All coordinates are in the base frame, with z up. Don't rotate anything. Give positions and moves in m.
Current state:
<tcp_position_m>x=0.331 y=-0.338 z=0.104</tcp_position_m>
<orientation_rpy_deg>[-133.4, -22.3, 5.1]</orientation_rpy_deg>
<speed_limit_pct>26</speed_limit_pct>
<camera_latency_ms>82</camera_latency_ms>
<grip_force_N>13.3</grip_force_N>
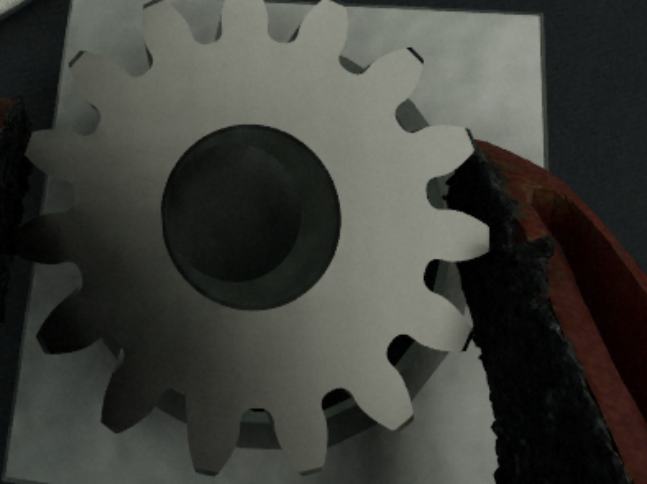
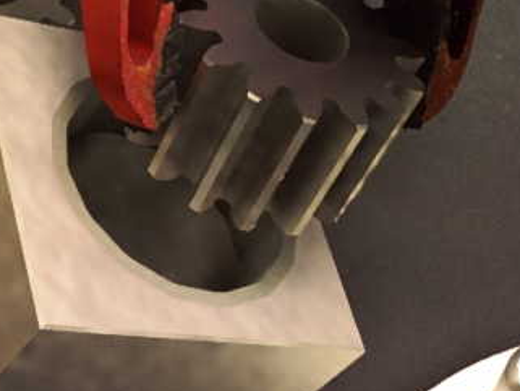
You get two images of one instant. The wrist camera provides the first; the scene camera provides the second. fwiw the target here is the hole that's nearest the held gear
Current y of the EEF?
-0.338 m

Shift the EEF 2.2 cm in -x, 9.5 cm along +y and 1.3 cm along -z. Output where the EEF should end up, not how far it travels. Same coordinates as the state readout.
x=0.309 y=-0.243 z=0.091
